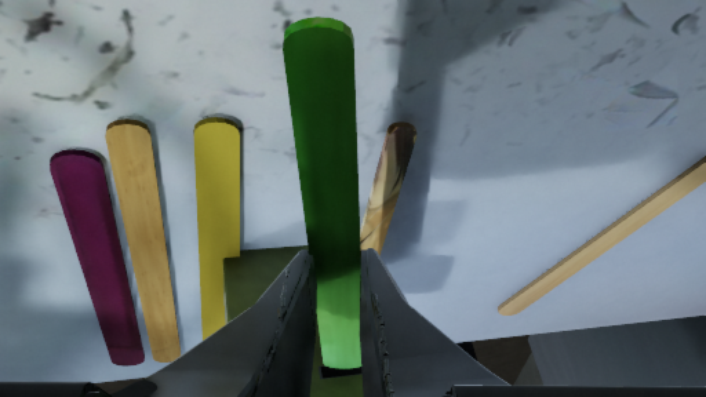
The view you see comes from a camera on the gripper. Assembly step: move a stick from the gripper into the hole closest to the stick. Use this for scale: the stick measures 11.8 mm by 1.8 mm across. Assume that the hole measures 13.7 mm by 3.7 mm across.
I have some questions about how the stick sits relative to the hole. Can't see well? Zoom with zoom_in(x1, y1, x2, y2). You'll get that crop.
zoom_in(280, 257, 420, 397)
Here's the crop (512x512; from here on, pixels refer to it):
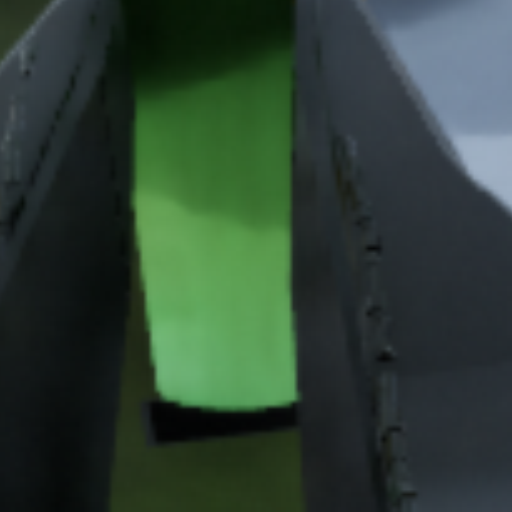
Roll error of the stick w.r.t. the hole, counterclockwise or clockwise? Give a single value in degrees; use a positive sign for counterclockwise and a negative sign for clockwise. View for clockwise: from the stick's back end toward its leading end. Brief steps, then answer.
Across its leading end, its midline runs from (179, 398) to (289, 398)
Matched to the hole, that would run from (179, 408) to (288, 388)
So it's rolled about 10° clockwise
Answer: -10
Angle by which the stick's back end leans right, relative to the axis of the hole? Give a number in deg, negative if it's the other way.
-7
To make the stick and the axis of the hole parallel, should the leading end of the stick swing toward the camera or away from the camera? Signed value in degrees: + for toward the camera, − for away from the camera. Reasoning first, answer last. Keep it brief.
Leading end at (234, 398)
50 mm back along its center line: (214, 137)
If it were straight, that would be at (333, 79)
The difference has a component of 85.8 px toward the camera
At about 13.37 px/mm, that's 85.8 / 13.37 = 6.4 mm
Its back end leans asin(6.4 / 50) = 7° that way, so its leading end points away from the camera
Answer: +7
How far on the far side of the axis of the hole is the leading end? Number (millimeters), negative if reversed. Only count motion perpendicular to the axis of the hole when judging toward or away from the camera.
-0.5
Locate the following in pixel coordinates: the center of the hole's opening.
(233, 413)
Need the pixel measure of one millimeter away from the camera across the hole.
11.4
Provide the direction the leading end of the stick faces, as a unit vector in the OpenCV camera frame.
[0.01, 0.54, 0.84]
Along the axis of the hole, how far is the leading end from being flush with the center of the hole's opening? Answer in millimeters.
3.8 mm
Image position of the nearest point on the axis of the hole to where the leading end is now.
(239, 394)
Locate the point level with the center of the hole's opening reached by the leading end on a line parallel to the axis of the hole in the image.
(228, 417)
